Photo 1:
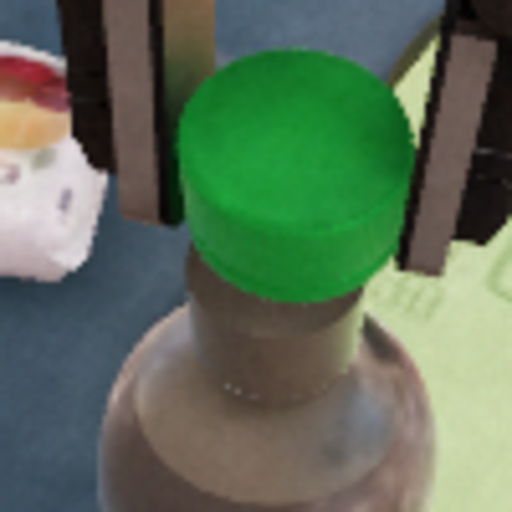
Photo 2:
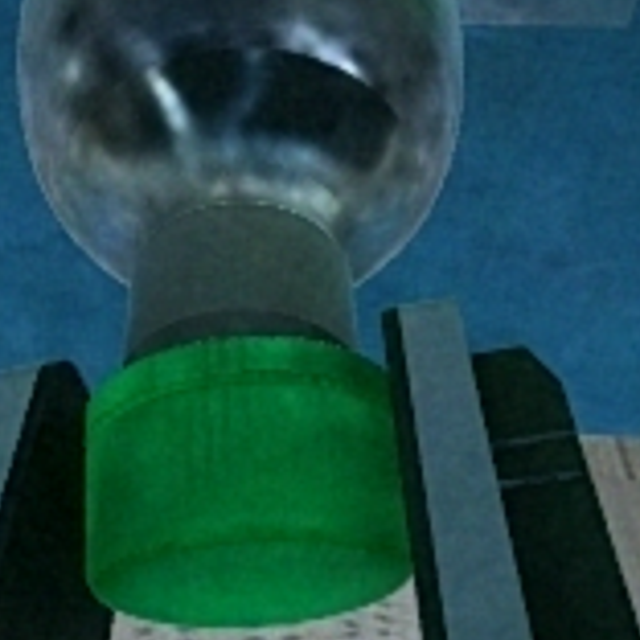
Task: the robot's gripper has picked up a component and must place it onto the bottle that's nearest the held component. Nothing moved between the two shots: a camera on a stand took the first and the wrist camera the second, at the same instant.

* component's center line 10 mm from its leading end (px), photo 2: (250, 509)
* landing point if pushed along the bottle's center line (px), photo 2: (244, 357)
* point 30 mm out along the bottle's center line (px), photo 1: (282, 102)
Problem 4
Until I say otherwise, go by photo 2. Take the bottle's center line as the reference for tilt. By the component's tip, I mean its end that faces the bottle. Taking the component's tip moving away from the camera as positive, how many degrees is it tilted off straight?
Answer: -10°
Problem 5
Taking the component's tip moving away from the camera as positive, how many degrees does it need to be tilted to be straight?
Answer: 10°
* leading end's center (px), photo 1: (298, 209)
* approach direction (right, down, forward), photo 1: [-0.16, 0.62, 0.77]
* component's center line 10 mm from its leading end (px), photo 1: (298, 167)
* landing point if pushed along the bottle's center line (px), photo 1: (297, 241)
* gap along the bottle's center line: 7 mm
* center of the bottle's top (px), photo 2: (241, 390)
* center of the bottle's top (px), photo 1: (278, 266)
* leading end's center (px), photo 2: (244, 411)
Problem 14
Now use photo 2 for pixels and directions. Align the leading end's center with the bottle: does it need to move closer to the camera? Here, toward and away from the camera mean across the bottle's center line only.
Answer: no
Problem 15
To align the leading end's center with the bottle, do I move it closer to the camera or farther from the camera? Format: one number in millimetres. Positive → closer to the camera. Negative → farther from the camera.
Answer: -5
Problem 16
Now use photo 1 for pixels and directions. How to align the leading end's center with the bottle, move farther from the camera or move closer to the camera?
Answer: closer
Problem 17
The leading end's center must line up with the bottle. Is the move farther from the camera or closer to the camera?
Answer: closer
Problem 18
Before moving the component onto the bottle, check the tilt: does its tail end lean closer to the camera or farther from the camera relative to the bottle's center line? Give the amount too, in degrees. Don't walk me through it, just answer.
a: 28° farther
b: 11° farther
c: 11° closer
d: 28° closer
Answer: c
